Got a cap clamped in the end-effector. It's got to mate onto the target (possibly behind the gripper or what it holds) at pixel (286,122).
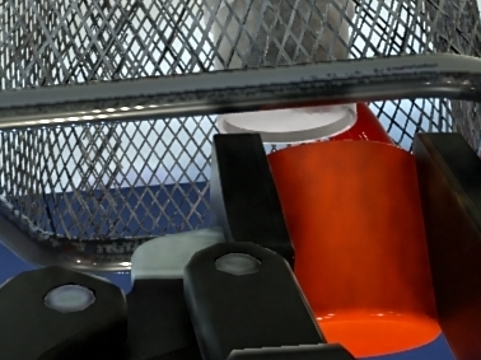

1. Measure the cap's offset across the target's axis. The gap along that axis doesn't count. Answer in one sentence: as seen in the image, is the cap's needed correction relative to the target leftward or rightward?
Its needed correction is leftward.
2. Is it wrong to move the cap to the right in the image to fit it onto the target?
Yes
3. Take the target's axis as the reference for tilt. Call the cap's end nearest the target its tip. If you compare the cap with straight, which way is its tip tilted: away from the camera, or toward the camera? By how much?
Away from the camera, 4 degrees
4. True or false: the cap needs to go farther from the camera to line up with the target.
True
